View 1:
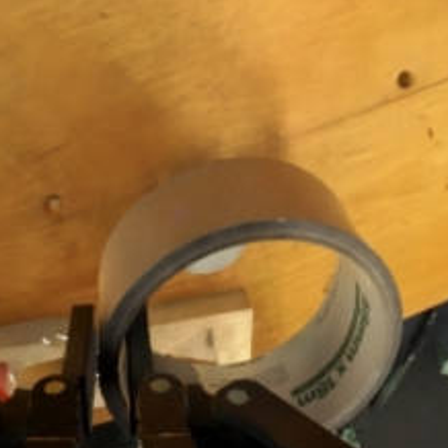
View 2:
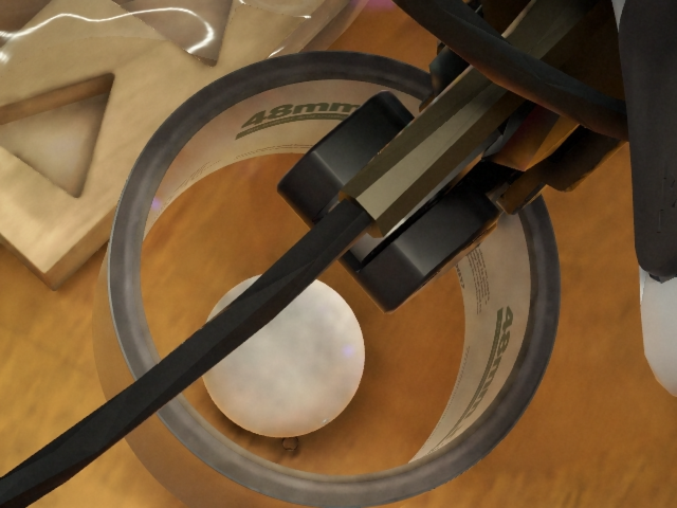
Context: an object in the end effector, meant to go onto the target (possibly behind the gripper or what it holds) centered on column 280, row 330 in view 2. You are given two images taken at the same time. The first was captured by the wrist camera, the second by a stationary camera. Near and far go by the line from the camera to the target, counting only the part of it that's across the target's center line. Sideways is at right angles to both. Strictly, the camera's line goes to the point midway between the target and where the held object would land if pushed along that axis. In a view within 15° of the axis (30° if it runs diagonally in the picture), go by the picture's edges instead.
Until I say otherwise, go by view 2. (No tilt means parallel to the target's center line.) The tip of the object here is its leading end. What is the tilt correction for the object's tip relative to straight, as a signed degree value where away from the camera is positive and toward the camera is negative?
-5°
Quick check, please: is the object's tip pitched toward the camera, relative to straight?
No
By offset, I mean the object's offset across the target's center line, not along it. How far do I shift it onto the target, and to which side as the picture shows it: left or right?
3.0 mm to the left
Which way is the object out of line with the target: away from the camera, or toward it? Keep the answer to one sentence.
It is out of line toward the camera.
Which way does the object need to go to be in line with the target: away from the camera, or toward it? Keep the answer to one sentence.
It needs to go away from the camera.
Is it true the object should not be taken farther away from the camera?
No
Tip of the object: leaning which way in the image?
Left
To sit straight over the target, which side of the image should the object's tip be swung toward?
Right
